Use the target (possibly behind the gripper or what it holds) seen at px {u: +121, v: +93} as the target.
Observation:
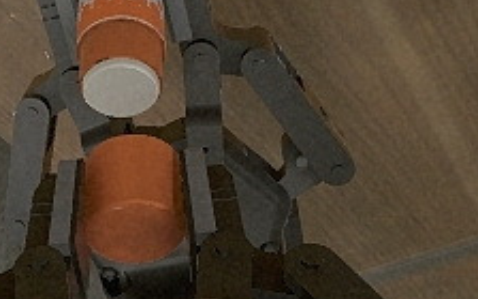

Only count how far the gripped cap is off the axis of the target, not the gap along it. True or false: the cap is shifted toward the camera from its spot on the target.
False
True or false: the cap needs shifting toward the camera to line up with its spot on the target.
True
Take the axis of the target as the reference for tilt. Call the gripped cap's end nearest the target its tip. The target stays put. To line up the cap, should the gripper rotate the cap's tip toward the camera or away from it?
Rotate the tip 4° toward the camera.
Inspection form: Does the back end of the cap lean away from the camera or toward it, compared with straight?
The back end leans 4° toward the camera.
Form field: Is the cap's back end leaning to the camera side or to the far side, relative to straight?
The back end leans 4° to the camera side.
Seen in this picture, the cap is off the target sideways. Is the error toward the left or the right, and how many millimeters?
Toward the right, 2.9 mm
